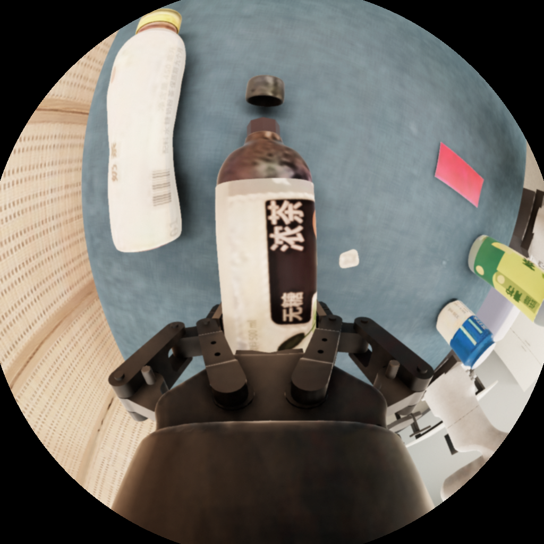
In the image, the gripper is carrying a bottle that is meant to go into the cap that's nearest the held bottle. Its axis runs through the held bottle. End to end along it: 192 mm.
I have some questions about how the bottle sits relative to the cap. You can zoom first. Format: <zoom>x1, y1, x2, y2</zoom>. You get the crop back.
<zoom>190, 50, 370, 230</zoom>
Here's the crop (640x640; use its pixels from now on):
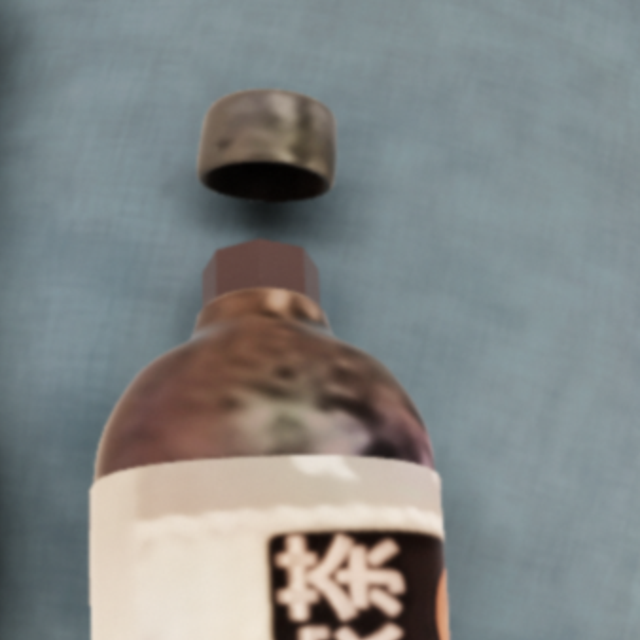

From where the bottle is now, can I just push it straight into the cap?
No. Swing the bottle's tail end 5° left and 19° away from the camera, pivoting on its leading end. Then push it straight in.
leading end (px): (260, 269)
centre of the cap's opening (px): (265, 182)
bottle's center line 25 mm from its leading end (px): (263, 372)
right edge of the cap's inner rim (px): (326, 187)
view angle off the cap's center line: 68°
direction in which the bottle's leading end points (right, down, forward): [-0.03, -0.99, -0.15]
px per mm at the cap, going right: 5.0

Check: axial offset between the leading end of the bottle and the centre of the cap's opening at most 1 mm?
no
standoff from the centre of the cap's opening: 21 mm
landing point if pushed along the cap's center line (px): (268, 181)
